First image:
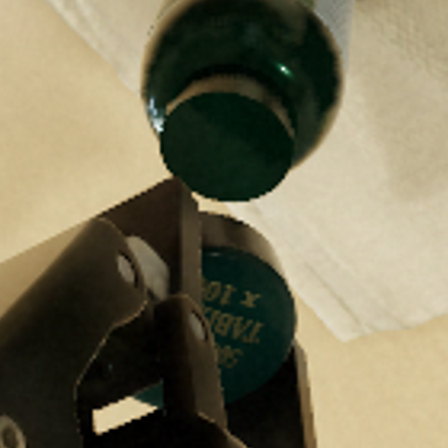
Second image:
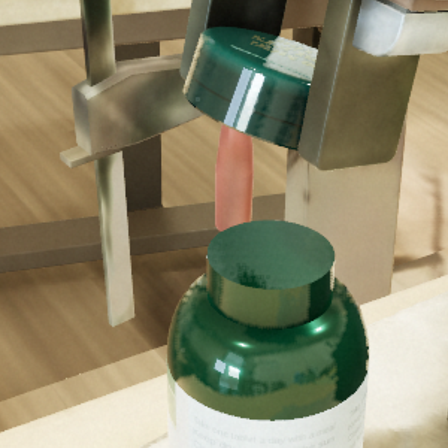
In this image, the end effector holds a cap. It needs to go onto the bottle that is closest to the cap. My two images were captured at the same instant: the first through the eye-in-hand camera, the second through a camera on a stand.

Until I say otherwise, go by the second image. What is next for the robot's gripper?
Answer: Swing the cap's tail end 16° to the left and 12° nearer to the camera, pivoting on its leading end. Shift the cap 0.09 cm to the right and 0.81 cm further from the camera. Then slide it straight on.
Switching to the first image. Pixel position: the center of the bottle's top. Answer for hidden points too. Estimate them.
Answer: (225, 149)
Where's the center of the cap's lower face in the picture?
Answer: (188, 295)
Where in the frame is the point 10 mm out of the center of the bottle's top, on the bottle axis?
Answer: (218, 176)
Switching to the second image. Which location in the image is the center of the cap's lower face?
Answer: (270, 118)
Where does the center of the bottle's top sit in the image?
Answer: (270, 253)
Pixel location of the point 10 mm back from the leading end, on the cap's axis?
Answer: (285, 75)
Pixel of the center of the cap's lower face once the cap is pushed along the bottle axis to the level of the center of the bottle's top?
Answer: (266, 271)
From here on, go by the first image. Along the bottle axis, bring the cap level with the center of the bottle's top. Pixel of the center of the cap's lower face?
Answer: (217, 177)
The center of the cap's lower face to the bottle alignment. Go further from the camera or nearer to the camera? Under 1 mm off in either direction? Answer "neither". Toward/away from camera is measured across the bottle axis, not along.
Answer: nearer
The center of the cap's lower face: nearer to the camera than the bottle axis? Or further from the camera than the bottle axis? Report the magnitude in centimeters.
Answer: further, 0.81 cm
